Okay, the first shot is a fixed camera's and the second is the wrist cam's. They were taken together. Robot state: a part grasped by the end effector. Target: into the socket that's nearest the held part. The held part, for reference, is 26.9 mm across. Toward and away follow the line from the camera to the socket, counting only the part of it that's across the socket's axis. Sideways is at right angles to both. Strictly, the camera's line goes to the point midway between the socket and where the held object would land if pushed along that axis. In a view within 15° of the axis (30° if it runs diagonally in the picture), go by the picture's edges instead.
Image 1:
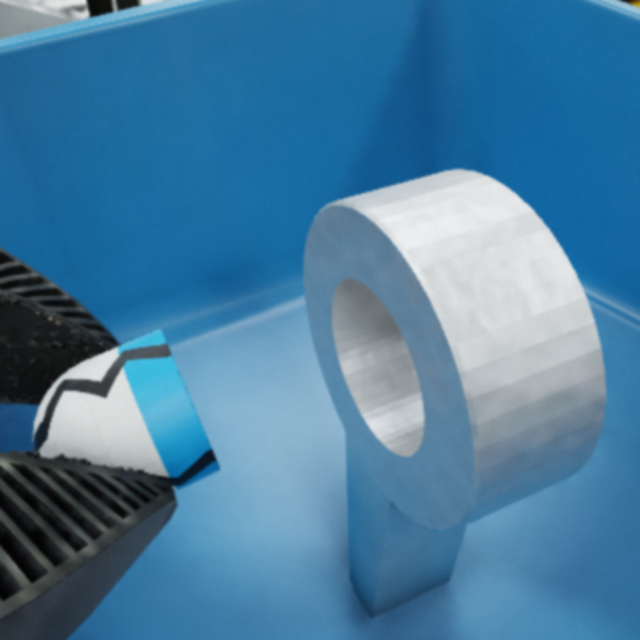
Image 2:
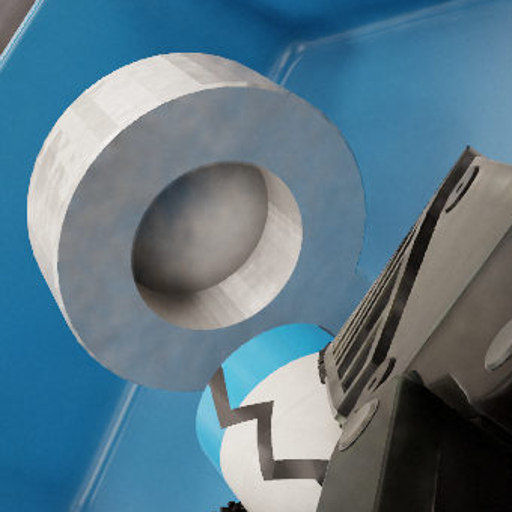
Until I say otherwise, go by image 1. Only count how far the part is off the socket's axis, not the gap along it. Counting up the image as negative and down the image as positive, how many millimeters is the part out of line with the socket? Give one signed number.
-5.5 mm

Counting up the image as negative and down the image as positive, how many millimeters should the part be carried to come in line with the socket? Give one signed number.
+5.5 mm

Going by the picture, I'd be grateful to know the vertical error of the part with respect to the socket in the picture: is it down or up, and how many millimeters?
Up, 5.5 mm

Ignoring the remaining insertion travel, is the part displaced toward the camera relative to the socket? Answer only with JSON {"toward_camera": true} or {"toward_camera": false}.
{"toward_camera": false}

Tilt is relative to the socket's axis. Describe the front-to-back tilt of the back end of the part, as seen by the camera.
Leaning away from the camera

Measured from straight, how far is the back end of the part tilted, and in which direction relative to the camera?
7°, away from the camera

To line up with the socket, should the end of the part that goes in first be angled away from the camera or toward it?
away

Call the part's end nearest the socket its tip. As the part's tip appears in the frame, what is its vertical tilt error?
Tip tilted up
